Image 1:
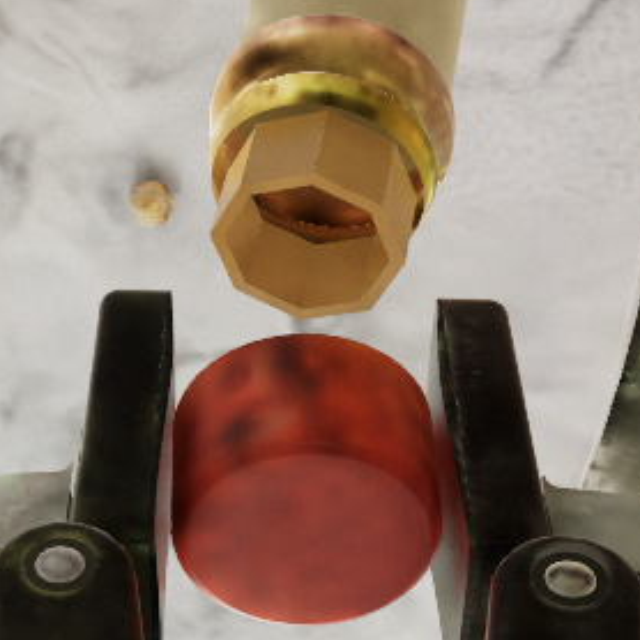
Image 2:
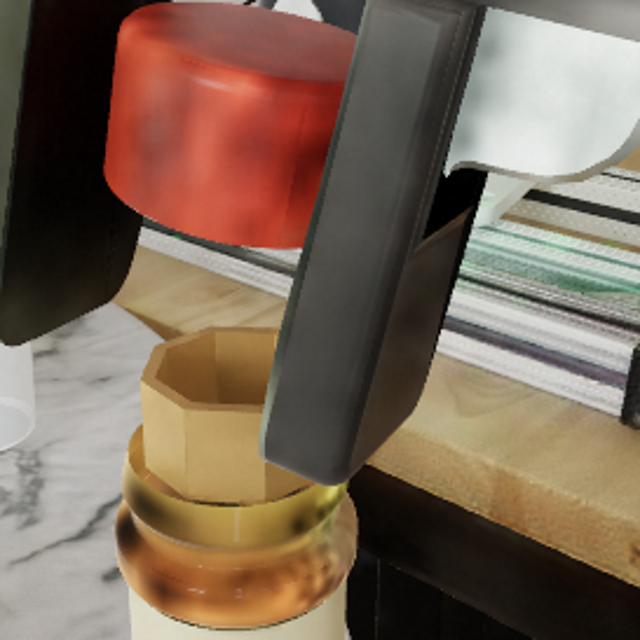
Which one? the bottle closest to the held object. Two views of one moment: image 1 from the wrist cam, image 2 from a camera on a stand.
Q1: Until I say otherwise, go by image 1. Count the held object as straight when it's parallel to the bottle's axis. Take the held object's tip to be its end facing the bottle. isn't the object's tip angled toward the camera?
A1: no
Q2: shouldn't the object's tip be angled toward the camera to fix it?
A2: yes
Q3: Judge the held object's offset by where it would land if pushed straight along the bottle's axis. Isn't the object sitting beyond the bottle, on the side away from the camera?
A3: Yes
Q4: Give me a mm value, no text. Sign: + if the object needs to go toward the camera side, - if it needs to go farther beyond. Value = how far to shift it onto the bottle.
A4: 3.7
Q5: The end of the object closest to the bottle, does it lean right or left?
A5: It leans left.
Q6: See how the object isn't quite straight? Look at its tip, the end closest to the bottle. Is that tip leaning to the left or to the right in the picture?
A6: Left
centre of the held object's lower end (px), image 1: [301, 429]
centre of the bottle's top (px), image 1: [306, 248]
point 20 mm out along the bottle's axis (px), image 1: [273, 388]
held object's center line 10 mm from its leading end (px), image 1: [307, 508]
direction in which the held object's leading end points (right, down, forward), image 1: [0.03, -0.62, 0.78]
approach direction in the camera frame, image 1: [0.23, -0.63, 0.74]
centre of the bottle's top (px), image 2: [235, 365]
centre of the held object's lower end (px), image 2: [238, 187]
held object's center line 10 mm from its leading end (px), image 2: [258, 81]
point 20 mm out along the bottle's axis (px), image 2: [231, 178]
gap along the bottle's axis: 20.7 mm
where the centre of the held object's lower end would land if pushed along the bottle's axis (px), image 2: [242, 389]
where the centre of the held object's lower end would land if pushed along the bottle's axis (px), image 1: [333, 282]
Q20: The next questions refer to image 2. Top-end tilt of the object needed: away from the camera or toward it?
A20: The top end needs tilting 4° away from the camera.
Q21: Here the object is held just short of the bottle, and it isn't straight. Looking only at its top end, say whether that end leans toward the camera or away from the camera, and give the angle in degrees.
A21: Toward the camera, 4°
